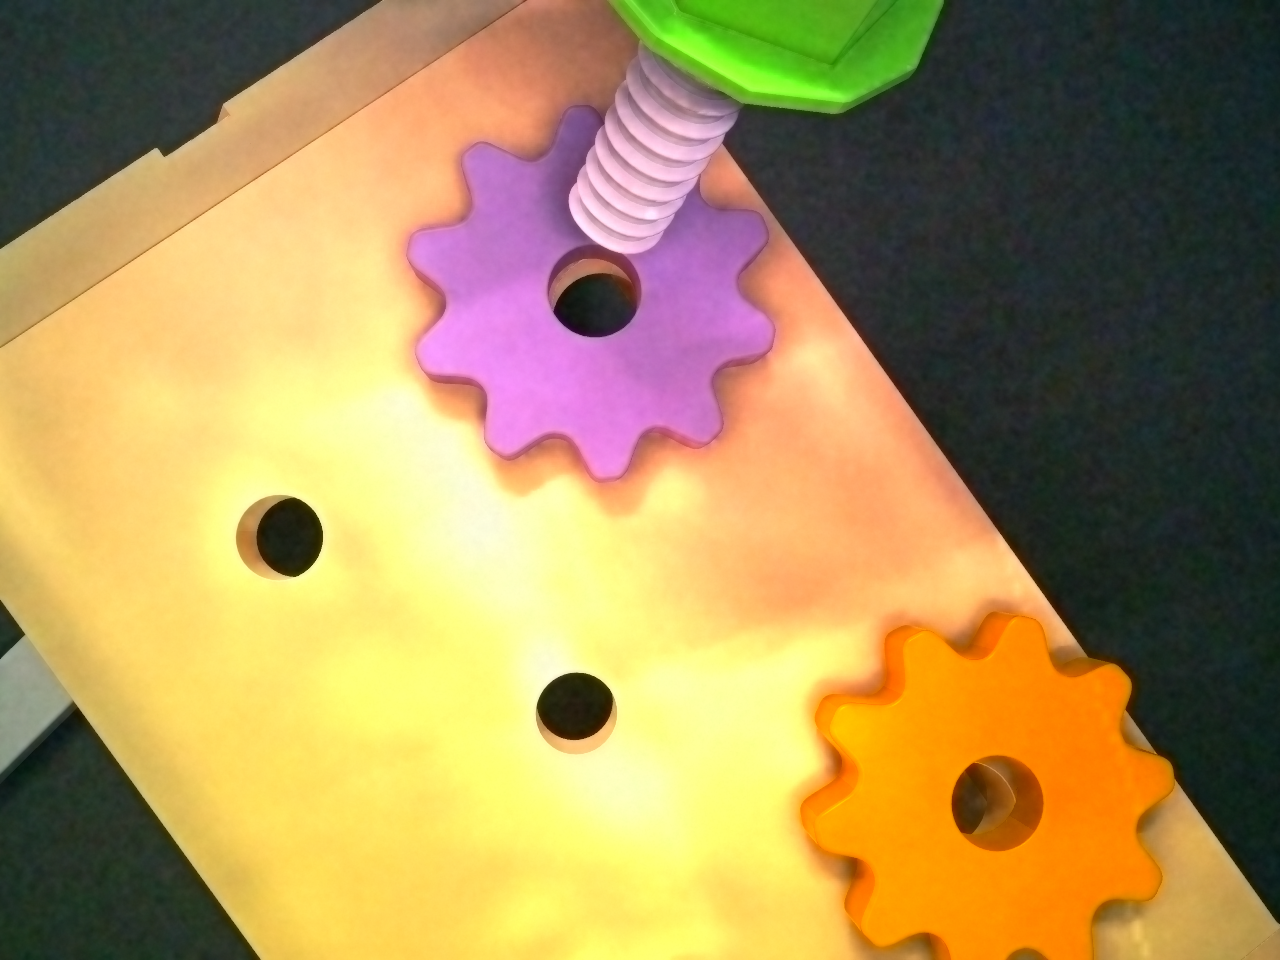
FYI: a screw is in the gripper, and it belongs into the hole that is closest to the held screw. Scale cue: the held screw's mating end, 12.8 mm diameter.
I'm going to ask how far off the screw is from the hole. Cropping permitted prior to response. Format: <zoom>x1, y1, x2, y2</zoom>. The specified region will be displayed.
<zoom>330, 0, 780, 450</zoom>
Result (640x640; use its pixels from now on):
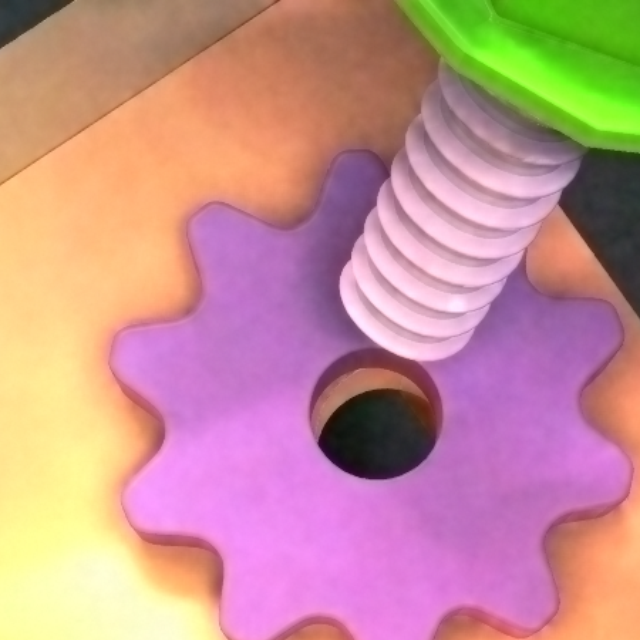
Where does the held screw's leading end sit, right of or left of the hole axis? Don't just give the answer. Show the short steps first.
Leading end at (394, 308), hole at (376, 413)
Gap along the axis ≈ 18.8 mm
Pushed straight in, it lands at (385, 361)
Its miss has a component of 8.3 px right
Scale that way ≈ 9.95 px/mm
Offset = 8.3 / 9.95 = 0.8 mm
=> Right
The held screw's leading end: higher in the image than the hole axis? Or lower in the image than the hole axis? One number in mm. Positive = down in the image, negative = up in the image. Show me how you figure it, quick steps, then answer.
Leading end at (394, 308), hole at (376, 413)
Gap along the axis ≈ 18.8 mm
Pushed straight in, it lands at (385, 361)
Its miss has a component of 52.4 px up in the image
Scale that way ≈ 9.85 px/mm
Offset = 52.4 / 9.85 = 5.3 mm
=> -5.3
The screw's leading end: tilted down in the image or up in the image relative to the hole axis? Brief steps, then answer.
Leading end at (394, 308)
30 mm back along its center line: (512, 90)
If it were straight, that would be at (417, 189)
The difference has a component of 112.7 px up in the image
At about 13.85 px/mm, that's 112.7 / 13.85 = 8.1 mm
Its upper end leans asin(8.1 / 30) = 16° that way, so its leading end points down in the image
=> Down
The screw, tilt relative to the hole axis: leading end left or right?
Left
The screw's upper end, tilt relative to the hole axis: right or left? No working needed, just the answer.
Right
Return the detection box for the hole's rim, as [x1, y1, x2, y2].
[310, 347, 442, 479]
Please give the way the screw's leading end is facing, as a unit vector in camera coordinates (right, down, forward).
[-0.31, 0.31, 0.90]
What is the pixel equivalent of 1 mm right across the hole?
10.0
